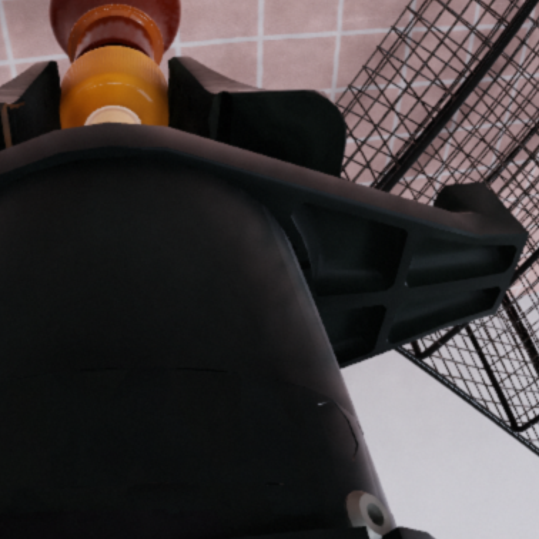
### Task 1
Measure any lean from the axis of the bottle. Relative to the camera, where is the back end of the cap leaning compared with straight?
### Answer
Toward the camera
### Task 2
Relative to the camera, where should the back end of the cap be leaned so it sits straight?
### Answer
Away from the camera
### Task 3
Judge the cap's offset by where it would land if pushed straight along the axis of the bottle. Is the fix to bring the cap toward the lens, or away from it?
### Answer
Toward the lens, 5 mm.
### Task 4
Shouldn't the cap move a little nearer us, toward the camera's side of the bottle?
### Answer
Yes
